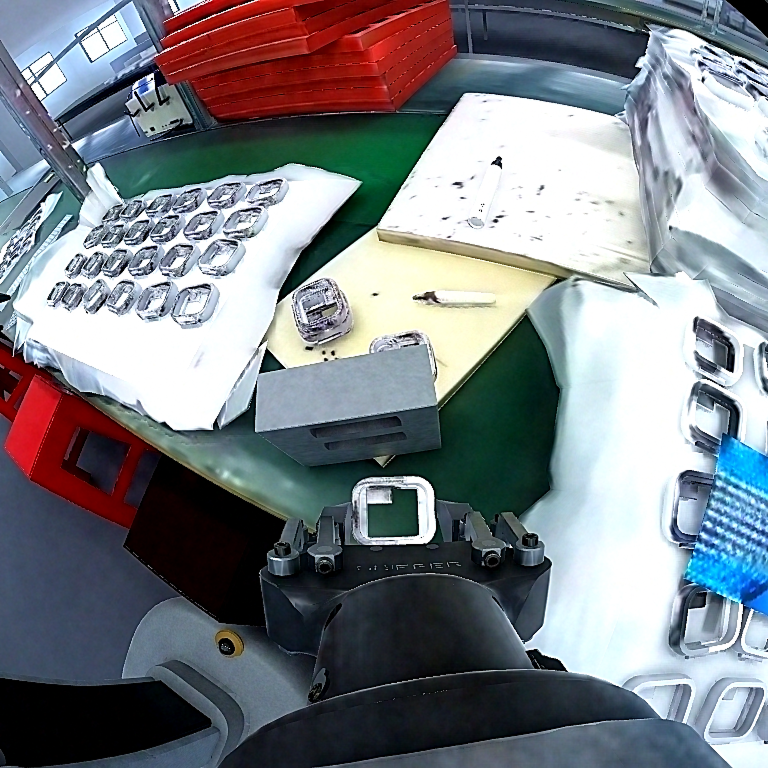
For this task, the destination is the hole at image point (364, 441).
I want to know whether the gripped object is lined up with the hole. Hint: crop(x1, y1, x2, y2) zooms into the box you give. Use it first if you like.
crop(250, 390, 480, 620)
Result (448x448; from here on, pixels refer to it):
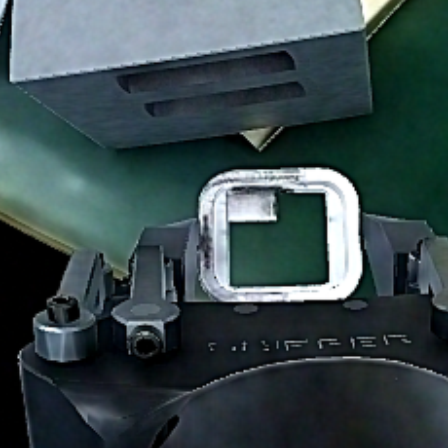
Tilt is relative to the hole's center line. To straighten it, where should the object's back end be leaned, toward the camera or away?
It should be leaned toward the camera.
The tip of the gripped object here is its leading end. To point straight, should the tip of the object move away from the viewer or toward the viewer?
away
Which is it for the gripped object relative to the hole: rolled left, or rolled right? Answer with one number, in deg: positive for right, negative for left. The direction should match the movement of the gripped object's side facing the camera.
10.6
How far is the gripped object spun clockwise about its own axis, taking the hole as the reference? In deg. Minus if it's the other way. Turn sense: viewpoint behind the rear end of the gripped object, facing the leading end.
10.6
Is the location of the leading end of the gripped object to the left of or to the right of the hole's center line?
right
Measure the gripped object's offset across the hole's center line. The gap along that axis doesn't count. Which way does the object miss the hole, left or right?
right
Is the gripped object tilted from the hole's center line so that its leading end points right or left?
right
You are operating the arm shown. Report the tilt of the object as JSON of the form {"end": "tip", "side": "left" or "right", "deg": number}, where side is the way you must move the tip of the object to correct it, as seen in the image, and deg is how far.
{"end": "tip", "side": "left", "deg": 4.4}
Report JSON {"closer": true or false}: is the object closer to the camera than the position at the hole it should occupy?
{"closer": true}
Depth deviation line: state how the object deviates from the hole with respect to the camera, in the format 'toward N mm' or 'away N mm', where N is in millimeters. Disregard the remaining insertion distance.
toward 12 mm
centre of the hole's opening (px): [223, 100]
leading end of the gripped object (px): [277, 169]
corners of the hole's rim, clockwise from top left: [138, 104], [301, 80], [306, 95], [153, 117]
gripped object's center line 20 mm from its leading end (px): [279, 232]
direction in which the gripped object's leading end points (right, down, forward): [-0.02, -0.91, 0.41]
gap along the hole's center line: 28 mm
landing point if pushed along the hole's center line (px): [267, 84]
